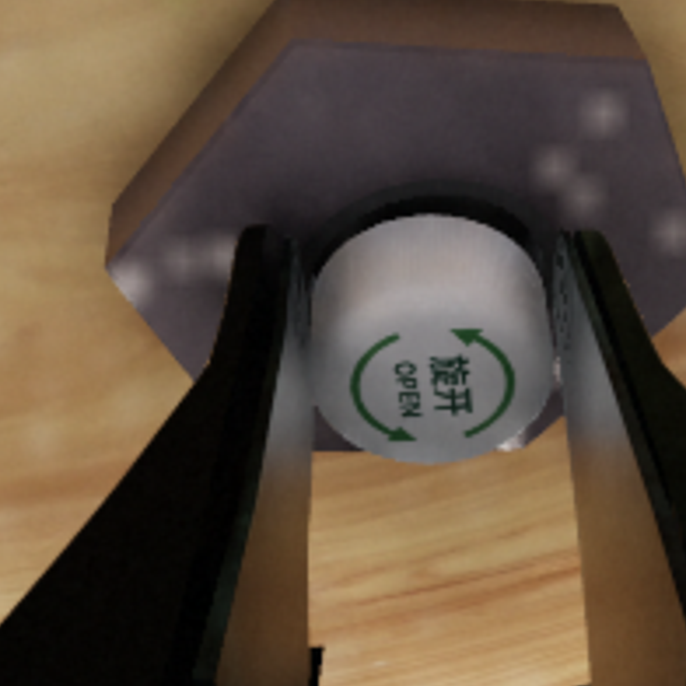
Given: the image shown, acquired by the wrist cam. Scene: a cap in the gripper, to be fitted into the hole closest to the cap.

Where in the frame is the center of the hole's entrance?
[427, 285]
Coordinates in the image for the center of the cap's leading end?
[428, 309]
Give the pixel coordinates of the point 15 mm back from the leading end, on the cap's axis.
[432, 386]
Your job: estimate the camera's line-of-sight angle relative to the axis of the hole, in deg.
44.8°
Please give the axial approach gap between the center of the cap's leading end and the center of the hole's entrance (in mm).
5 mm
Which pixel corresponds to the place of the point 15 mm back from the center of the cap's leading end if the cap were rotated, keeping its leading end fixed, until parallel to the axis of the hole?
[446, 394]
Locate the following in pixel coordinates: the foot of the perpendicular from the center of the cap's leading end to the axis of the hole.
[432, 309]
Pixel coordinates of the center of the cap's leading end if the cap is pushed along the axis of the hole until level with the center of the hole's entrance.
[423, 284]
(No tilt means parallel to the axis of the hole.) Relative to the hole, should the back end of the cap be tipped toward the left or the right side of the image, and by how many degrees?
Toward the right side, 5.3 degrees
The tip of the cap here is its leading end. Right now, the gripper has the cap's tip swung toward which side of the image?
Right
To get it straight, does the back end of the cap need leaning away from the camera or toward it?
Away from the camera
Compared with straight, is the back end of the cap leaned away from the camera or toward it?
Toward the camera
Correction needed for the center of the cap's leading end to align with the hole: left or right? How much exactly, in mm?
Right, 1 mm
